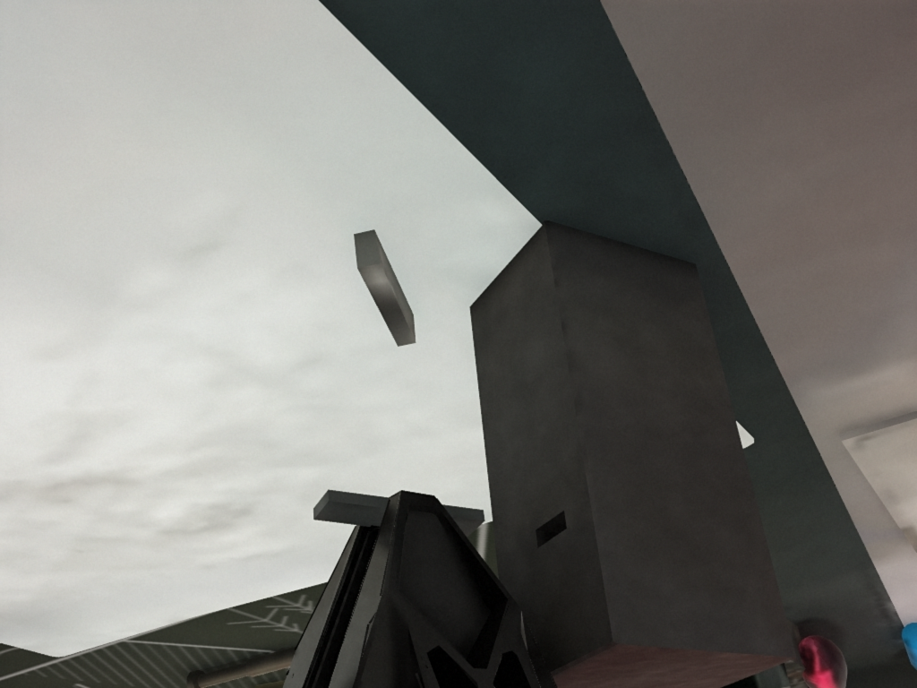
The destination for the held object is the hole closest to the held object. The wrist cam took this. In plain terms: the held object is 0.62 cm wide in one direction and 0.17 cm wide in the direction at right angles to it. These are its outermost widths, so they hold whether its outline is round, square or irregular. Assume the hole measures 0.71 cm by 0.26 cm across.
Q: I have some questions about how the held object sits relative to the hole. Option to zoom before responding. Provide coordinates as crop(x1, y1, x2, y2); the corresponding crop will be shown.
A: crop(240, 258, 670, 688)
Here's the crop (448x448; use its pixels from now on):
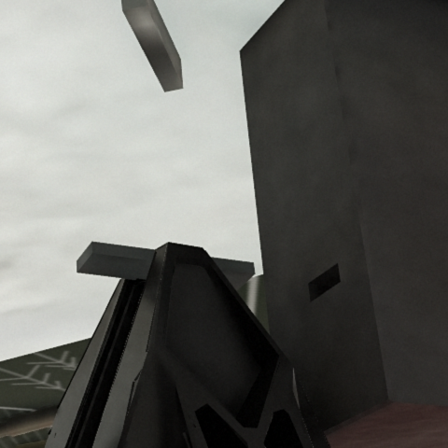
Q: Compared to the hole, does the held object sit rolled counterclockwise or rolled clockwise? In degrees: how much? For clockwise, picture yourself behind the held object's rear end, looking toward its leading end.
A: counterclockwise, 2°
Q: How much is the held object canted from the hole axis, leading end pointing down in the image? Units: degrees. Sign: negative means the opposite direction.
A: -1
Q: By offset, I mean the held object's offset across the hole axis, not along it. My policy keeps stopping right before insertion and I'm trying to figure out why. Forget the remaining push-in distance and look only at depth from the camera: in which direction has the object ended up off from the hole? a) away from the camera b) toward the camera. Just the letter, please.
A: a
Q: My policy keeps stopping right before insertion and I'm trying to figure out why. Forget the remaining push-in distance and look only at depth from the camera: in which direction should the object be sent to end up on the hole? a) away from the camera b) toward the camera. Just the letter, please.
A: b
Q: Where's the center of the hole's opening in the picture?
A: (323, 282)
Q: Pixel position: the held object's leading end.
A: (245, 277)
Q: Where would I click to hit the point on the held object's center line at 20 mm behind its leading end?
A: (108, 261)
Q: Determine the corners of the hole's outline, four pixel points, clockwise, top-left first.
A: (308, 283), (337, 262), (340, 282), (310, 302)
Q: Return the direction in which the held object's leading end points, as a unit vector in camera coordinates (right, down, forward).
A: [0.87, 0.18, 0.46]
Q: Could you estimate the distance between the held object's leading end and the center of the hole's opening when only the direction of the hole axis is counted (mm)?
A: 5.7 mm
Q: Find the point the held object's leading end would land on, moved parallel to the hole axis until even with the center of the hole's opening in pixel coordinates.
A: (281, 282)
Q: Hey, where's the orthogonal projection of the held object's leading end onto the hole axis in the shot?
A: (286, 277)
